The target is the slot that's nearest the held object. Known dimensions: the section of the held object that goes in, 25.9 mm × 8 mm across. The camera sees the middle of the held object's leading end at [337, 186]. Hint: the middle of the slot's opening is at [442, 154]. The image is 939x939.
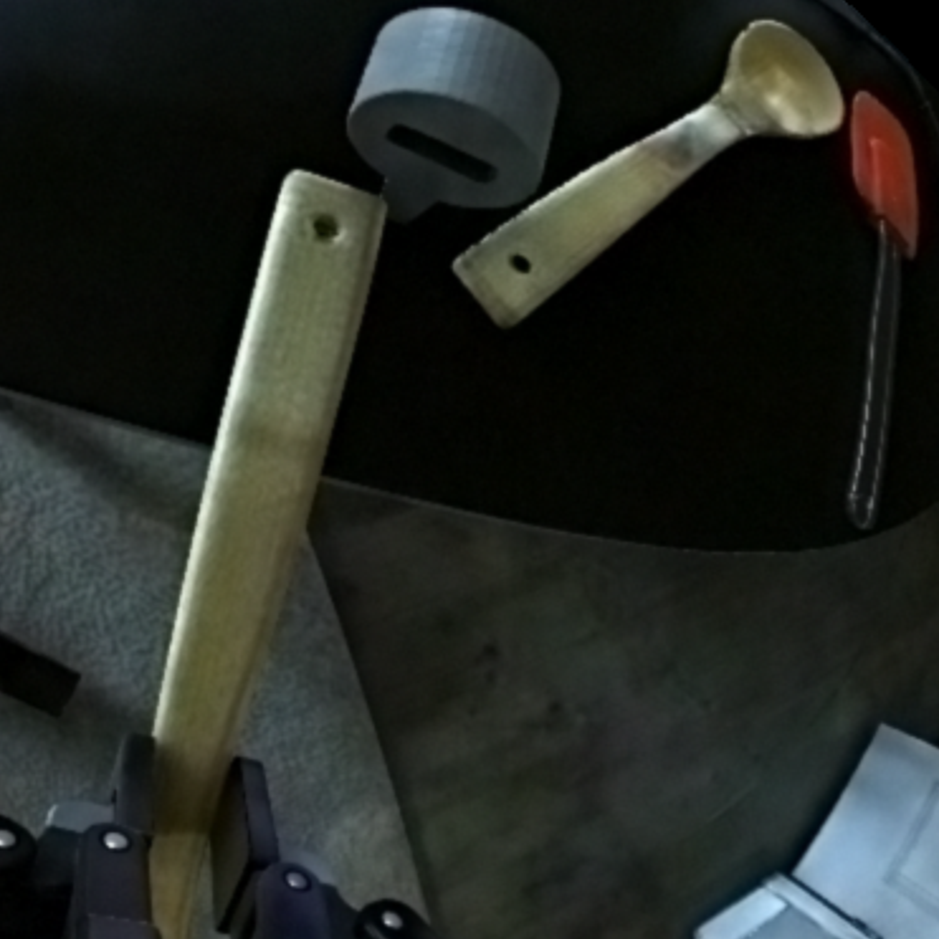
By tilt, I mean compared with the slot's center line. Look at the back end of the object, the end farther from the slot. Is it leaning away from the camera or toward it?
Toward it

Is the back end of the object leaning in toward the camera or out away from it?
toward

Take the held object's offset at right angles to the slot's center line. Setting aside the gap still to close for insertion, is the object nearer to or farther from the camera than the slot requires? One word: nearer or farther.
farther

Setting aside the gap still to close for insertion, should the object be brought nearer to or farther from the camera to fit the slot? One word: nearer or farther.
nearer

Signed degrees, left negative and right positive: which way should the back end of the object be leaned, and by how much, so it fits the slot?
-4°

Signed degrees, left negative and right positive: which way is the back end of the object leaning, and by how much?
+4°

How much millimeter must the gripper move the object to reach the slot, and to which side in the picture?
21.3 mm to the right

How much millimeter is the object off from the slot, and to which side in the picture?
21.3 mm to the left

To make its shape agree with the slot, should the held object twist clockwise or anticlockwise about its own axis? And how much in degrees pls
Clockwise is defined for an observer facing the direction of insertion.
0 deg
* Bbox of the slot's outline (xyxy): [382, 120, 503, 187]
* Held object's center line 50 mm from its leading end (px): [293, 350]
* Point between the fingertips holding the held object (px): [183, 779]
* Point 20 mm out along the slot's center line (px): [424, 213]
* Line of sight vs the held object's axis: 54 deg

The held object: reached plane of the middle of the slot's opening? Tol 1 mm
No
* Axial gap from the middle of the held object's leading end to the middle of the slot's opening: 13.9 mm
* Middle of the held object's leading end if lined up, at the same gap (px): [430, 195]
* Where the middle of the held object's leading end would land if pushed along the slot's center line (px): [351, 147]
